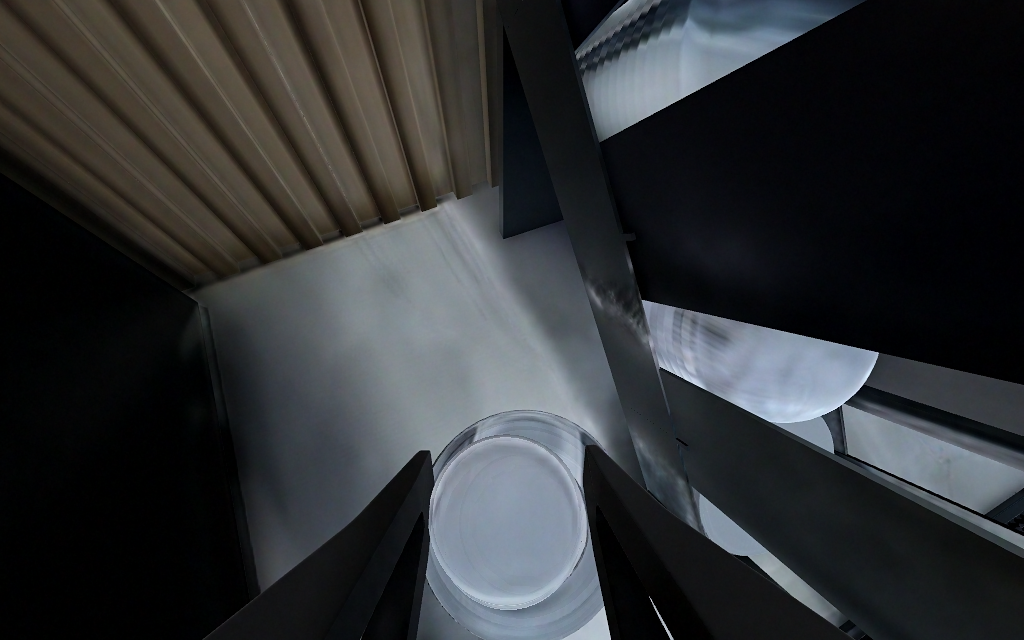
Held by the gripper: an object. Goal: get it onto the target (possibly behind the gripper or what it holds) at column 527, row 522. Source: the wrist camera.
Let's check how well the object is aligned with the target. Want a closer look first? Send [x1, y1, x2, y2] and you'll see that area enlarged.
[320, 340, 620, 640]
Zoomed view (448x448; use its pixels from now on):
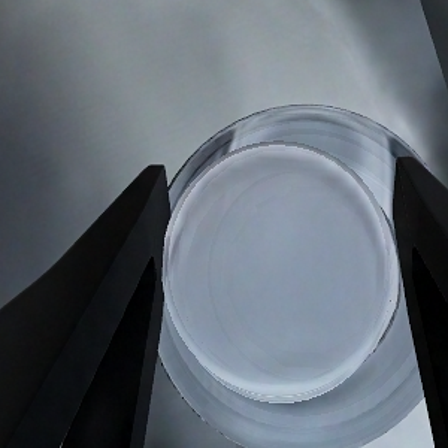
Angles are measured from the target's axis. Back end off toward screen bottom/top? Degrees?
Toward screen top, 9.6°
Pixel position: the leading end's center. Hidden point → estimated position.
[282, 269]
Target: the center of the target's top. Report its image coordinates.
[309, 272]
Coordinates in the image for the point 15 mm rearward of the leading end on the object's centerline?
[283, 257]
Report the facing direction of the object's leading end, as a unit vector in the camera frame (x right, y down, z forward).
[-0.02, 0.56, 0.83]
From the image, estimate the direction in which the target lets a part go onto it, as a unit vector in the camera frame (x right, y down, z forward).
[-0.02, 0.41, 0.91]
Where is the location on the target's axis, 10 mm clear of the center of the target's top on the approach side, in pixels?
[312, 274]
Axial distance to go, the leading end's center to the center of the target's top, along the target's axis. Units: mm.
Hard to tell when looking along the axis: roughly 0 to 14 mm. A side view would settle it.
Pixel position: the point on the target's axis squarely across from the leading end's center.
[310, 273]
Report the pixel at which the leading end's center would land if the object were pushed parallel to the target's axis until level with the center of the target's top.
[282, 268]
